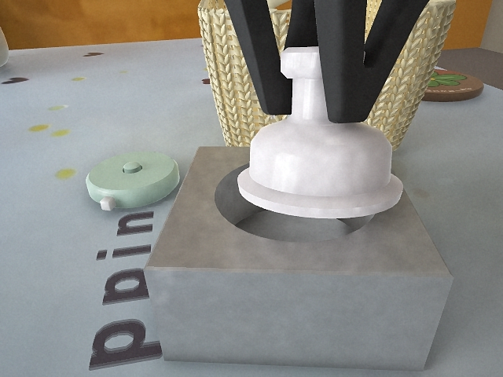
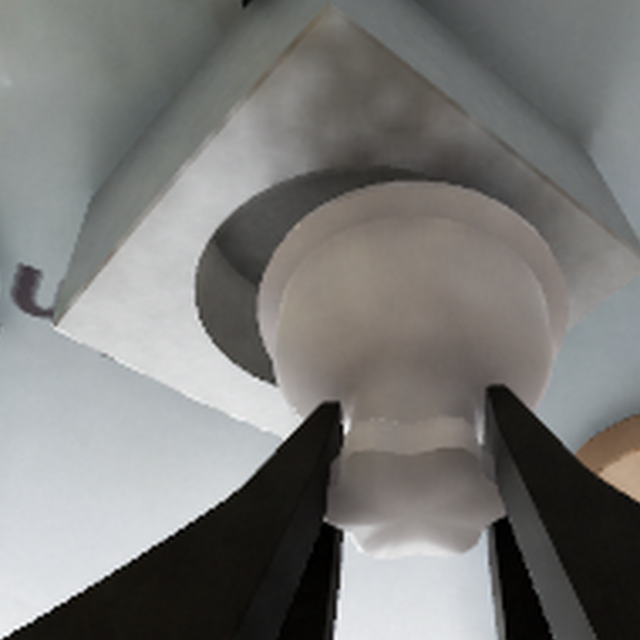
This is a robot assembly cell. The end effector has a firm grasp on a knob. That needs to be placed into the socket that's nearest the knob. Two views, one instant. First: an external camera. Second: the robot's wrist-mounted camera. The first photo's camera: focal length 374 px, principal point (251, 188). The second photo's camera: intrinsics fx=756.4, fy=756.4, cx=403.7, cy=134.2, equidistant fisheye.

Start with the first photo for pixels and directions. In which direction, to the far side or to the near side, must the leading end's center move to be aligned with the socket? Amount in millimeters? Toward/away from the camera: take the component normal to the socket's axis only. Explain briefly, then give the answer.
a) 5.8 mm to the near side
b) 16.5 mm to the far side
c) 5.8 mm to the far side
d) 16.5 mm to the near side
The first photo: leading end at (317, 186), socket at (294, 191)
The second photo: leading end at (413, 313), socket at (355, 298)
Let g be the gap along the axis, d the offset away from the first photo's camera, and s the offset to the right in the first photo
s ≈ 7.5 mm
In the first photo it looks 1.9 mm out along the axis: 0.86 g + 0.52 d - 0.02 s = 1.9
In the second photo it looks 3.9 mm out along the axis: 0.7 g - 0.55 d - 0.45 s = 3.9
Solving: g = 5.9 mm, d = -5.8 mm
So: c
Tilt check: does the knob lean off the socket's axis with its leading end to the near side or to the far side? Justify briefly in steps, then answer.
Leading end at (317, 186)
30 mm back along its center line: (321, 94)
If it were straight, that would be at (323, 98)
The difference has a component of 5.9 px to the far side
At about 1.0 px/mm, that's 5.9 / 1.0 = 5.9 mm
Its back end leans asin(5.9 / 30) = 11° that way, so its leading end points to the near side
So: near side
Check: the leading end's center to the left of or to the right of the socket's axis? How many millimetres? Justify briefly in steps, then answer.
Leading end at (317, 186), socket at (294, 191)
Gap along the axis ≈ 5.8 mm
Pushed straight in, it lands at (315, 201)
Its miss has a component of 21.8 px right
Scale that way ≈ 2.9 px/mm
Offset = 21.8 / 2.9 = 7.5 mm
So: 7.5 mm right
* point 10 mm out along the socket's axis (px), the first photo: (295, 166)
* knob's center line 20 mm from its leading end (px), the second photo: (413, 393)
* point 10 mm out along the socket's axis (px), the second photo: (360, 339)
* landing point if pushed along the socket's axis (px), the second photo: (408, 291)
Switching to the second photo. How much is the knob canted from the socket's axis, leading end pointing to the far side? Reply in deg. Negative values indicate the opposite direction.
+9
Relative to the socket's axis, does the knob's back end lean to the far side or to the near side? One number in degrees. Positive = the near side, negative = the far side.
+9
